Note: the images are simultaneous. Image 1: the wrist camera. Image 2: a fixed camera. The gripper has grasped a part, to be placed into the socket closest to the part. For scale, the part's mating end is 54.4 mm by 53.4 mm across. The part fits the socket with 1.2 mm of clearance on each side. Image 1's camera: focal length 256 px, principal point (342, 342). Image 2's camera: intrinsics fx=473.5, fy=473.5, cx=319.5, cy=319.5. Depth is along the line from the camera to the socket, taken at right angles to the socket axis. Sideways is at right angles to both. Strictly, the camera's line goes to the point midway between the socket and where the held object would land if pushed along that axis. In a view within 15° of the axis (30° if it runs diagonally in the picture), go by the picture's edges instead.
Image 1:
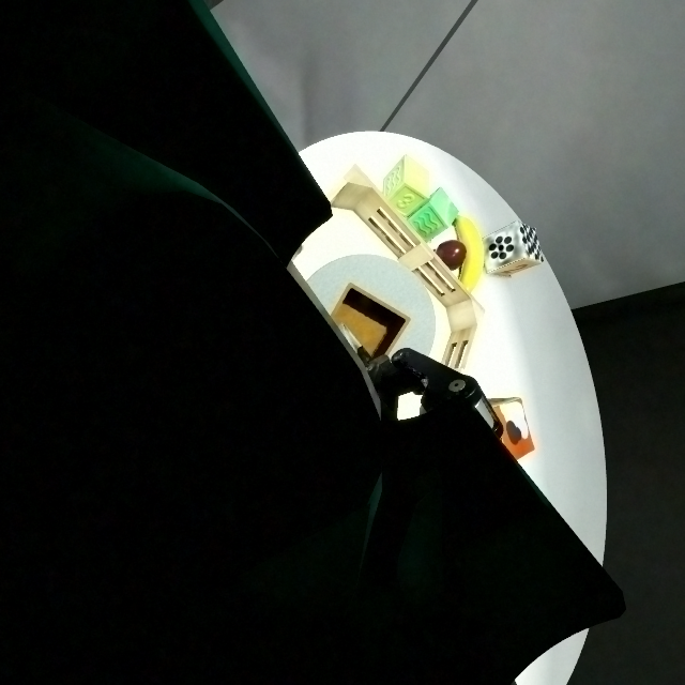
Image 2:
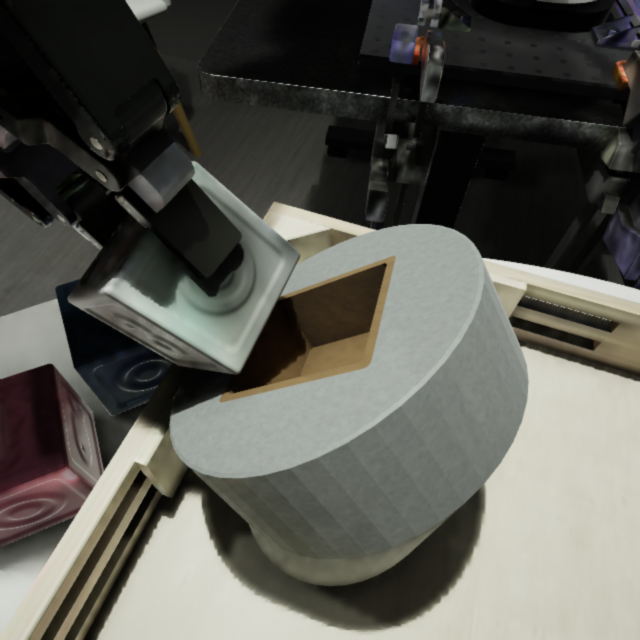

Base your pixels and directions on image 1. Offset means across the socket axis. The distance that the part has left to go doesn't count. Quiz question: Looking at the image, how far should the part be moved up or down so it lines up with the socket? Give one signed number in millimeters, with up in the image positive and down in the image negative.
+24.2 mm

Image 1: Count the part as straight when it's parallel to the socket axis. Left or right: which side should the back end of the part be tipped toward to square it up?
Left

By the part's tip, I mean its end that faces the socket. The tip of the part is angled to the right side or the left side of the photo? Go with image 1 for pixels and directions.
It is angled to the left side.

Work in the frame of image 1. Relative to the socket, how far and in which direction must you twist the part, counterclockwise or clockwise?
Twist it 24° counterclockwise.

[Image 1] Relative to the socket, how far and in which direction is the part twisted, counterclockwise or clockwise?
It's twisted 24° clockwise.

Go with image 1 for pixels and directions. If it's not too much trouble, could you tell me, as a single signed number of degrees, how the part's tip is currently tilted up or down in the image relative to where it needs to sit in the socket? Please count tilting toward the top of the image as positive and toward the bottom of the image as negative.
+14°

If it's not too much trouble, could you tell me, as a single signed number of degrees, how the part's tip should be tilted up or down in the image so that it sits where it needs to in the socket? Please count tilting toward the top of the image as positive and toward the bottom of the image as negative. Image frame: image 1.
-14°

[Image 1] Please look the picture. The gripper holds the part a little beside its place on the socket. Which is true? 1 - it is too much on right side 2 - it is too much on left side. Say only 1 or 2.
2
